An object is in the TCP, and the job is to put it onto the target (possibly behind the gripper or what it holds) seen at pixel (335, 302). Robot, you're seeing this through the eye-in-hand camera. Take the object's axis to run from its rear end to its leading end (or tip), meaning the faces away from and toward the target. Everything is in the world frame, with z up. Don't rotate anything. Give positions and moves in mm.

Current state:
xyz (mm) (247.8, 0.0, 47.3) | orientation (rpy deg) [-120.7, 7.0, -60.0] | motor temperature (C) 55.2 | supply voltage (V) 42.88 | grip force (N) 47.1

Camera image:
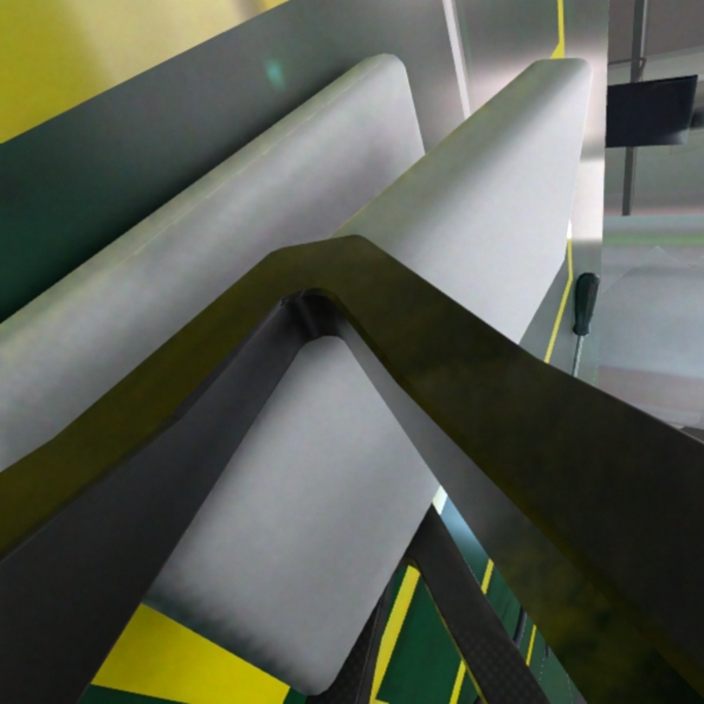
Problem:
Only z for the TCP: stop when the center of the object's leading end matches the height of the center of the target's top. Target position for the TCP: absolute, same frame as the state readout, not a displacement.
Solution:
(247.8, 0.0, 24.5)
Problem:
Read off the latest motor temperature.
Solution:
55.2 C
